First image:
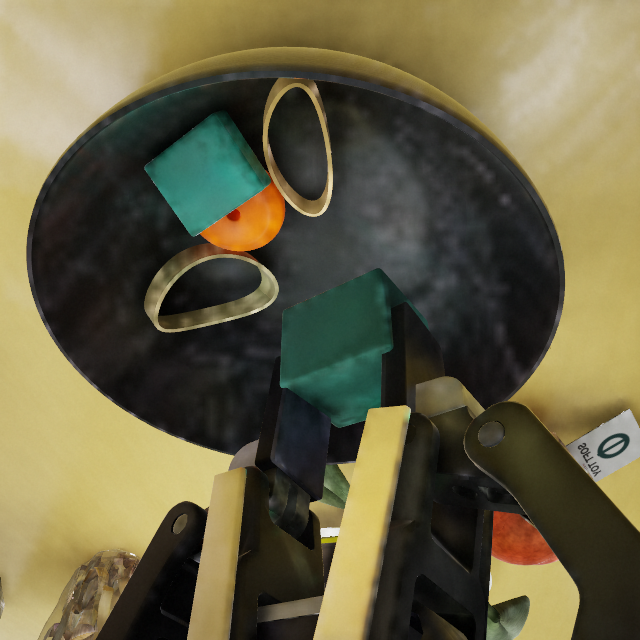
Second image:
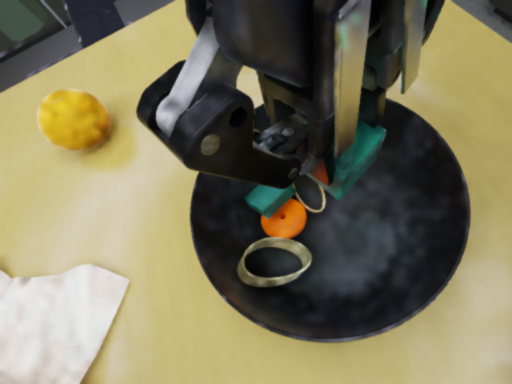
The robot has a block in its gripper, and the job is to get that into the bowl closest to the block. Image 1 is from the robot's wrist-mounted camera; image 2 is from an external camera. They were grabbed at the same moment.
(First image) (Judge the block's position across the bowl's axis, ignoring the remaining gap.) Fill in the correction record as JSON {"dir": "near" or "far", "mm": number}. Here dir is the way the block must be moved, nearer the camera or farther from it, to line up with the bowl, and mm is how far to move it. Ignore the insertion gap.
{"dir": "far", "mm": 12.4}

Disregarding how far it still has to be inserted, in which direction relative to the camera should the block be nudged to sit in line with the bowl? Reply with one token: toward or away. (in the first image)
away

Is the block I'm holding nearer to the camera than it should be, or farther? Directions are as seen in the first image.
It's nearer than it should be.

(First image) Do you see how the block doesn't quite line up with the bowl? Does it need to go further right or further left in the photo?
It needs to go further left.

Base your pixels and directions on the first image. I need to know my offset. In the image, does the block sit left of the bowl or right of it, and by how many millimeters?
Right of it, 19.5 mm

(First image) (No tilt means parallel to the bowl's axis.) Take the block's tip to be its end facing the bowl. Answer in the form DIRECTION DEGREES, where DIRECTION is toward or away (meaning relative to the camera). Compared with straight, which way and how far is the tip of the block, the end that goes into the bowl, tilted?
toward 8

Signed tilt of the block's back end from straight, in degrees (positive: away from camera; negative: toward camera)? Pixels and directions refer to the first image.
+8°

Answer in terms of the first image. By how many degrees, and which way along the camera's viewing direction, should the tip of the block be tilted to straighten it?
8° away from the camera
